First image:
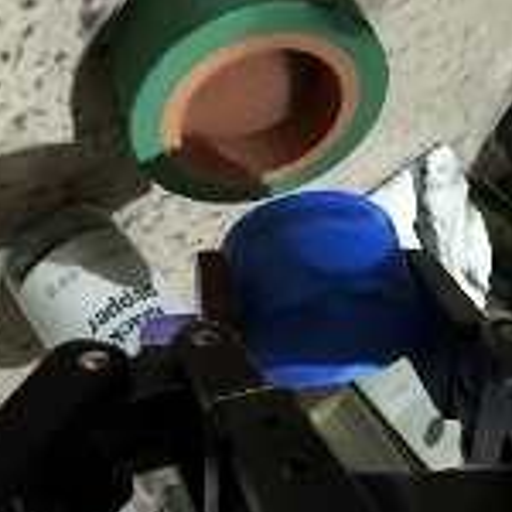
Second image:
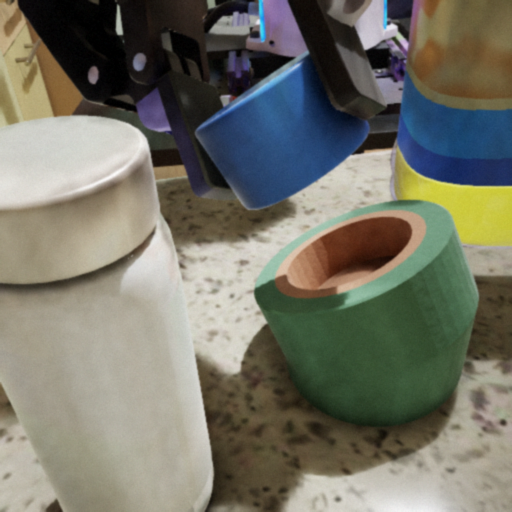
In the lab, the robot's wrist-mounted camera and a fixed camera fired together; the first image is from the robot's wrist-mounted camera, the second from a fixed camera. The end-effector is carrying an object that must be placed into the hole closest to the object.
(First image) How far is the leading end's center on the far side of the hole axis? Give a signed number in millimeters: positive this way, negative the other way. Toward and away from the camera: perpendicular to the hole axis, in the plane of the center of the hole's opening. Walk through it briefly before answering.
The first image: leading end at [306, 244], hole at [261, 118]
The second image: leading end at [306, 169], hole at [347, 250]
Let g be the gap along the axis, d the offset away from the first image's camera, and s the offset to the right in the first image
s ≈ -1.0 mm
In the first image it looks 31.6 mm out along the axis: 0.73 g + 0.69 d = 31.6
In the second image it looks 25.9 mm out along the axis: 0.91 g - 0.41 d = 25.9
Solving: g = 33.2 mm, d = 10.6 mm
Answer: 10.6
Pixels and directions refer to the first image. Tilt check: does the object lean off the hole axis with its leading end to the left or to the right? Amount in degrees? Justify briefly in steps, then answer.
Leading end at [306, 244]
20 mm back along its center line: [320, 318]
If it were straight, that would be at [333, 316]
The difference has a component of 12.9 px to the left
At about 4.6 px/mm, that's 12.9 / 4.6 = 2.8 mm
Its rear end leans asin(2.8 / 20) = 8° that way, so its leading end points to the right
Answer: right, 8 deg
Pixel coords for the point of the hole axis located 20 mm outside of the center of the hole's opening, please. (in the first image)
[283, 175]
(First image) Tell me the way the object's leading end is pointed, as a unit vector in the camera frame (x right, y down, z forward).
[-0.06, -0.78, 0.62]
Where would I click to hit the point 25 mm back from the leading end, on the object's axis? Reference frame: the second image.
[258, 92]
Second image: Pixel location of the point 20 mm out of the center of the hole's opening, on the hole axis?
[323, 197]
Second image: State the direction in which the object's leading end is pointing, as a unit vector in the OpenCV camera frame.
[0.55, 0.78, 0.29]
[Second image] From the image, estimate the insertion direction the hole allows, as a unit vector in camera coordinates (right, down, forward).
[0.43, 0.83, 0.35]
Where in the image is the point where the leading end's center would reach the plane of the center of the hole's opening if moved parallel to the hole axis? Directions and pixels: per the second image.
[349, 265]
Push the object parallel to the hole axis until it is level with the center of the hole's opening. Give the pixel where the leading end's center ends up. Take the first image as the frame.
[268, 146]
